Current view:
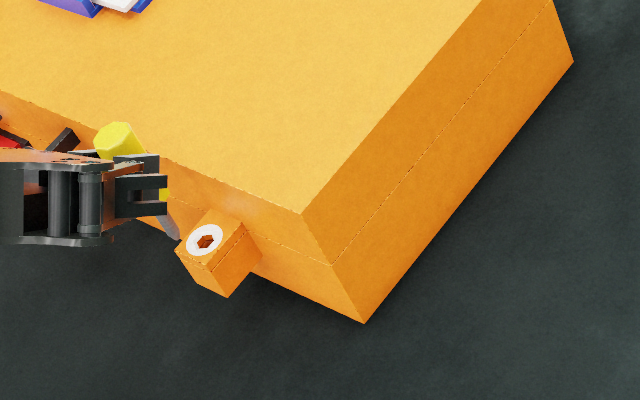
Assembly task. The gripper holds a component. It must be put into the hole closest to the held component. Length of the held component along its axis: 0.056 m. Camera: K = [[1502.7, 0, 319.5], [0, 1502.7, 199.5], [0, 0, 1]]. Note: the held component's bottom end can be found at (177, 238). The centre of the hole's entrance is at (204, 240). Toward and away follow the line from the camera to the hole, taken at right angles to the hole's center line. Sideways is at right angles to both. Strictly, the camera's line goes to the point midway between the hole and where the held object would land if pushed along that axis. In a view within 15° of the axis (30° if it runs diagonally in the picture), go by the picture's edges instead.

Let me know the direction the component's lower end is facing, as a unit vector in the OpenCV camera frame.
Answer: [0.35, 0.66, 0.66]
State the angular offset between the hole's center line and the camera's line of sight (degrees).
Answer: 48.1
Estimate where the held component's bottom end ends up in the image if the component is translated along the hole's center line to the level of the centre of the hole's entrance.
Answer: (185, 250)
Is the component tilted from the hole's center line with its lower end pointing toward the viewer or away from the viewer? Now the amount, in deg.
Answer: 1.4° toward
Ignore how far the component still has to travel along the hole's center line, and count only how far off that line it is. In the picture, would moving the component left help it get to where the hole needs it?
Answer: No
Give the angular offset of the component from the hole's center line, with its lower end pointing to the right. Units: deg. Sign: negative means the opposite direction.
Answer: -1.2
